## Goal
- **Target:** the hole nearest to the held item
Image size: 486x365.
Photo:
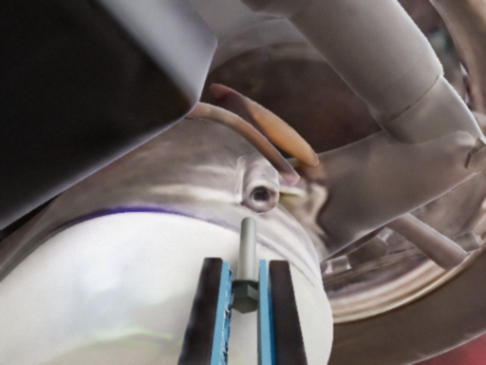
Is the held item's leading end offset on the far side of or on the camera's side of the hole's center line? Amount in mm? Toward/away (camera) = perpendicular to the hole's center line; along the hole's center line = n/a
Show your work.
Leading end at (249, 221), hole at (260, 197)
Gap along the axis ≈ 7.1 mm
Pushed straight in, it lands at (249, 211)
Its miss has a component of 14.7 px away from the camera
Scale that way ≈ 2.15 px/mm
Offset = 14.7 / 2.15 = 6.8 mm
Answer: far side, 6.8 mm

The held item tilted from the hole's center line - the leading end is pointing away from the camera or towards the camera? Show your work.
Leading end at (249, 221)
30 mm back along its center line: (246, 281)
If it were straight, that would be at (245, 274)
The difference has a component of 7.1 px away from the camera
At about 2.33 px/mm, that's 7.1 / 2.33 = 3.0 mm
Its rear end leans asin(3.0 / 30) = 6° that way, so its leading end points towards the camera
Answer: towards

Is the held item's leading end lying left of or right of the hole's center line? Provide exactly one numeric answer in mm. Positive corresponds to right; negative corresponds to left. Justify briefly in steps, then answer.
Leading end at (249, 221), hole at (260, 197)
Gap along the axis ≈ 7.1 mm
Pushed straight in, it lands at (249, 211)
Its miss has a component of 9.9 px left
Scale that way ≈ 2.54 px/mm
Offset = 9.9 / 2.54 = 3.9 mm
Answer: -3.9

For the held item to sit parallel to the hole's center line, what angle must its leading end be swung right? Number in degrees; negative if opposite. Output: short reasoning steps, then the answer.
Leading end at (249, 221)
30 mm back along its center line: (246, 281)
If it were straight, that would be at (245, 274)
The difference has a component of 0.9 px right
At about 3.05 px/mm, that's 0.9 / 3.05 = 0.3 mm
Its rear end leans asin(0.3 / 30) = 1° that way, so its leading end points left
Answer: 1
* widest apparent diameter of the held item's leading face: 16 px
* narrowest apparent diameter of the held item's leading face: 12 px
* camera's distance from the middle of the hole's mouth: 17.4 cm
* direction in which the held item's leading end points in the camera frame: [0.04, -0.58, 0.81]
